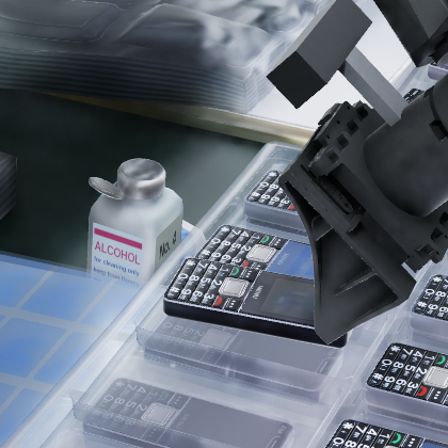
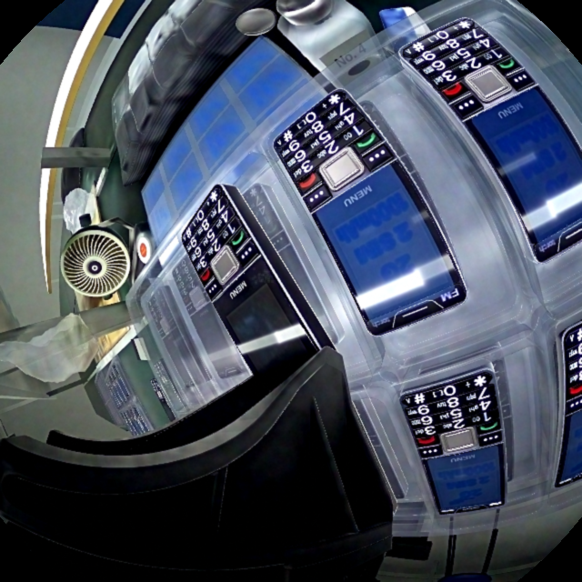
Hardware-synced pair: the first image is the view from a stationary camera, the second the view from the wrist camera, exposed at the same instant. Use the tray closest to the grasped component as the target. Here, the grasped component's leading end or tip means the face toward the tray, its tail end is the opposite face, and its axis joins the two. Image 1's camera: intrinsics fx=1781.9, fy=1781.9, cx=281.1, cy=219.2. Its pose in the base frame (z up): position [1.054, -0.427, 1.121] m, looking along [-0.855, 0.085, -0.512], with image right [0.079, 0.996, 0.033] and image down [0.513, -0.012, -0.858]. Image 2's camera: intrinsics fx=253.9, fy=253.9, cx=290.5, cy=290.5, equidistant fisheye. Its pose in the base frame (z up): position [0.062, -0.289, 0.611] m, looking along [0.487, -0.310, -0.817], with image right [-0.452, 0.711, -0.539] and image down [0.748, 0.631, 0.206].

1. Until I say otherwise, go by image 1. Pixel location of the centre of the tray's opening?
(262, 317)
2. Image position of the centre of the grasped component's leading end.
(263, 312)
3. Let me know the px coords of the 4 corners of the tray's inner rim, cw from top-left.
(183, 259), (392, 310), (348, 381), (128, 324)
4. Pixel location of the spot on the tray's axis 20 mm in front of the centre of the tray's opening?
(262, 290)
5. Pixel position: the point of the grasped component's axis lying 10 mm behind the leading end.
(263, 299)
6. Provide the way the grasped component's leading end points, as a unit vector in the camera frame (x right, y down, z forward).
[-0.04, 0.85, 0.52]
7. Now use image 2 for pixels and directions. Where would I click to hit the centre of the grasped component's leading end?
(259, 290)
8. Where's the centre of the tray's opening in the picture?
(262, 289)
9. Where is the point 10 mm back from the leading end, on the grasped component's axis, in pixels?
(247, 294)
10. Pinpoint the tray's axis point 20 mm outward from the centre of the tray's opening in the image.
(237, 296)
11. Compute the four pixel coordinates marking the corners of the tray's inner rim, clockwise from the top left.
(258, 144), (380, 384), (269, 405), (185, 224)
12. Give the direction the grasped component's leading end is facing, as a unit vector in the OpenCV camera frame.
[0.54, -0.22, 0.81]
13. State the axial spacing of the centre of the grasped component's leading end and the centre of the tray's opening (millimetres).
3 mm
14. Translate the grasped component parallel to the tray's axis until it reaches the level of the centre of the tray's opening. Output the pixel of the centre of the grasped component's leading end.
(263, 289)
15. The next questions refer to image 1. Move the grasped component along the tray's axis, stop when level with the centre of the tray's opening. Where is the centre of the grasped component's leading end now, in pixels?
(263, 317)
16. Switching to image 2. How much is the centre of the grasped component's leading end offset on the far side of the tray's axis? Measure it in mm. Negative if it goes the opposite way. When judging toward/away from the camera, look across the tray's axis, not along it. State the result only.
-1
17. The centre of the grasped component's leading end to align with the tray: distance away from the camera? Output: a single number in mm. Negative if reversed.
1
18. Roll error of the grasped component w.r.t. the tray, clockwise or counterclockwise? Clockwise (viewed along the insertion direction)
Counterclockwise
